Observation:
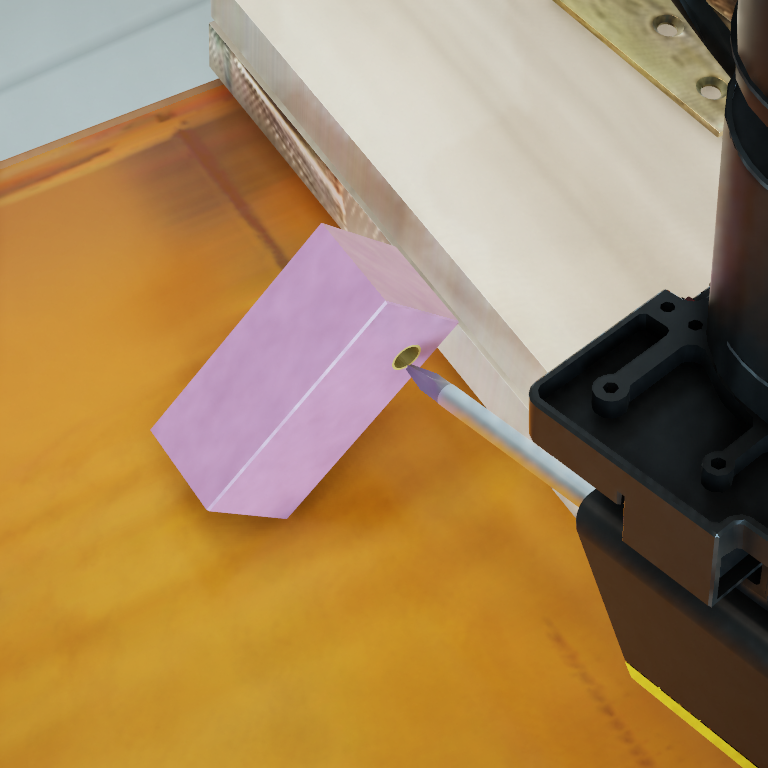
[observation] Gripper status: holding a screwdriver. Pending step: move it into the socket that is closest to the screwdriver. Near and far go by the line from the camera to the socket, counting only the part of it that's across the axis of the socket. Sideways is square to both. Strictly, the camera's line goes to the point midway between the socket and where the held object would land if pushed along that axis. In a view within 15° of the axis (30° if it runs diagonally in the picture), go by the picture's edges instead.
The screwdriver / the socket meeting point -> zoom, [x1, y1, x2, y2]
[330, 300, 490, 460]
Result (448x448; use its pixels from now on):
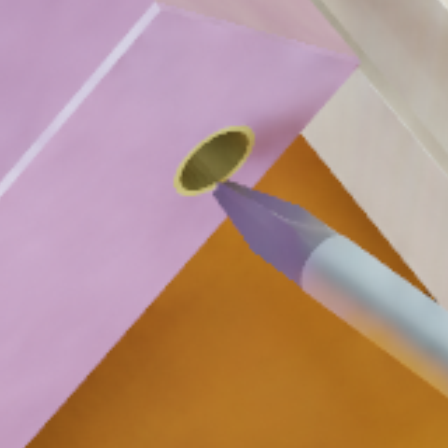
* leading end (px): [219, 187]
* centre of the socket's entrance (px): [214, 160]
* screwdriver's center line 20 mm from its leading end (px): [384, 307]
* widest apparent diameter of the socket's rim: 82 px
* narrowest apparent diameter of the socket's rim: 39 px
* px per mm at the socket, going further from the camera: 5.6
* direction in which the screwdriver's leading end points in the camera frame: [-0.66, -0.50, 0.56]
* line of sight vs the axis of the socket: 62°
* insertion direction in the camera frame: [-0.55, -0.69, 0.47]
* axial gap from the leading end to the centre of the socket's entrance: 3.6 mm
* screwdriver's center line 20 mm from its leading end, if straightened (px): [356, 354]
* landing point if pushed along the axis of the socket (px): [195, 157]
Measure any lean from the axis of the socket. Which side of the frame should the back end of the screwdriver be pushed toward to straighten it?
Left
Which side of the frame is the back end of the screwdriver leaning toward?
Right
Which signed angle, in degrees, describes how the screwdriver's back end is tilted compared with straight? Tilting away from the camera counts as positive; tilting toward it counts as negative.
-7°
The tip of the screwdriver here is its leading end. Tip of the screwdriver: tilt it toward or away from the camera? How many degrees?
Toward, 7°
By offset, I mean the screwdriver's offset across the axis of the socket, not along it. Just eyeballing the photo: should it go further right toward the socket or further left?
It should go further right.
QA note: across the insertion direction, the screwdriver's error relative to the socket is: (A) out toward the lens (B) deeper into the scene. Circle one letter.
A
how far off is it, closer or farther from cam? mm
closer, 2.6 mm
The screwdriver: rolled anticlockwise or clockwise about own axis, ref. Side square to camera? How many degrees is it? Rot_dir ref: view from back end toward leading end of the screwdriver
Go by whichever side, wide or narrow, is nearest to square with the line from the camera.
anticlockwise, 27°
